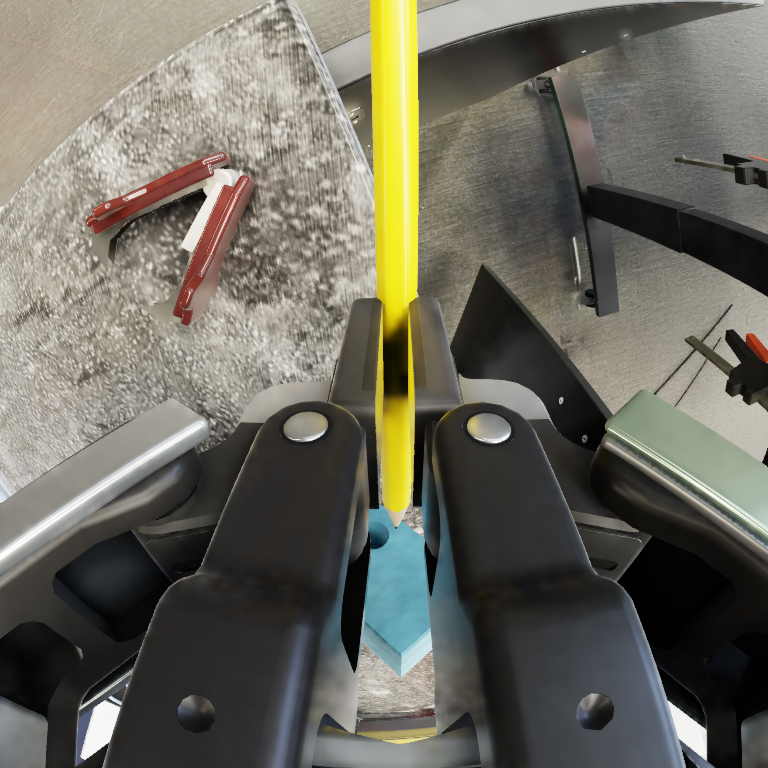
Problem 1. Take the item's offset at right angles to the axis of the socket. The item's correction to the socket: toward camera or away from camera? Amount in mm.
Toward camera, 2 mm.
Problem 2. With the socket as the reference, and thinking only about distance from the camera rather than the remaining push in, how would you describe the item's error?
Further from the camera than the target
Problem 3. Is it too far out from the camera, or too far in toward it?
Too far out from the camera, 2 mm.
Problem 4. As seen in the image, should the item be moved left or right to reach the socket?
Left
